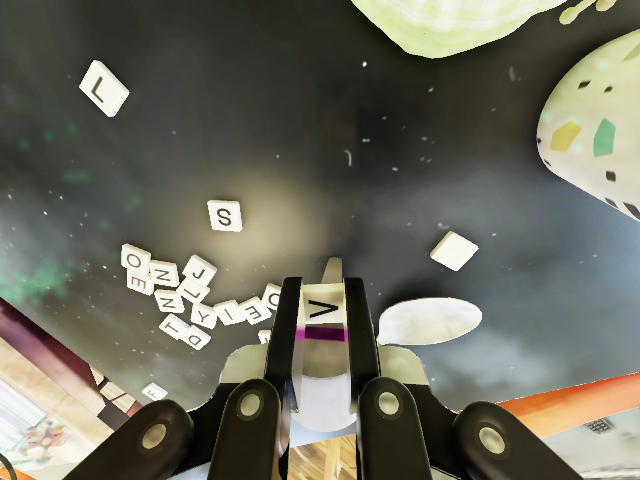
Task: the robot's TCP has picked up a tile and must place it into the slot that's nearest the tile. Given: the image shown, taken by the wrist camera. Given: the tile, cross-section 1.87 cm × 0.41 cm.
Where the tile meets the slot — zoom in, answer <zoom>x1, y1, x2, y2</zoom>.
<zoom>270, 260, 370, 360</zoom>
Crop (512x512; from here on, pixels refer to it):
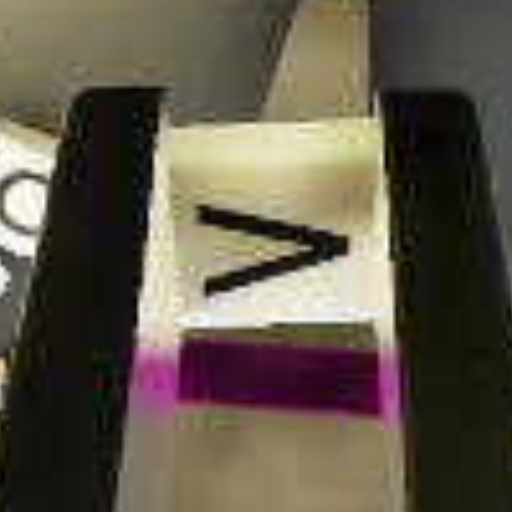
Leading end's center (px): (275, 306)
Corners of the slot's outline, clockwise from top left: (154, 338), (400, 357), (397, 416), (139, 395)
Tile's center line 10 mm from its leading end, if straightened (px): (271, 207)
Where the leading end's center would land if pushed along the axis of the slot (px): (278, 371)
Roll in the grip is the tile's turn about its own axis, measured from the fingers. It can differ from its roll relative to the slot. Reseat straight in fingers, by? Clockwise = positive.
+3°
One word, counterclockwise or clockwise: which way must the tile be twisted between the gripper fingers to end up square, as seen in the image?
clockwise
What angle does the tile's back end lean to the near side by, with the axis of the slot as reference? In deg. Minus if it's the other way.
+8
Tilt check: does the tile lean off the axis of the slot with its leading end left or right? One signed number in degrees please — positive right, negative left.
0
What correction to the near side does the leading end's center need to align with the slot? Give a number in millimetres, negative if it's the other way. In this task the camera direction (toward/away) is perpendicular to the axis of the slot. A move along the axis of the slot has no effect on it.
+0.4
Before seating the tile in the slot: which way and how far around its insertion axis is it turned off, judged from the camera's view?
counterclockwise 9°
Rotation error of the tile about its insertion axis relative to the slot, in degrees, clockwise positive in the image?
-9
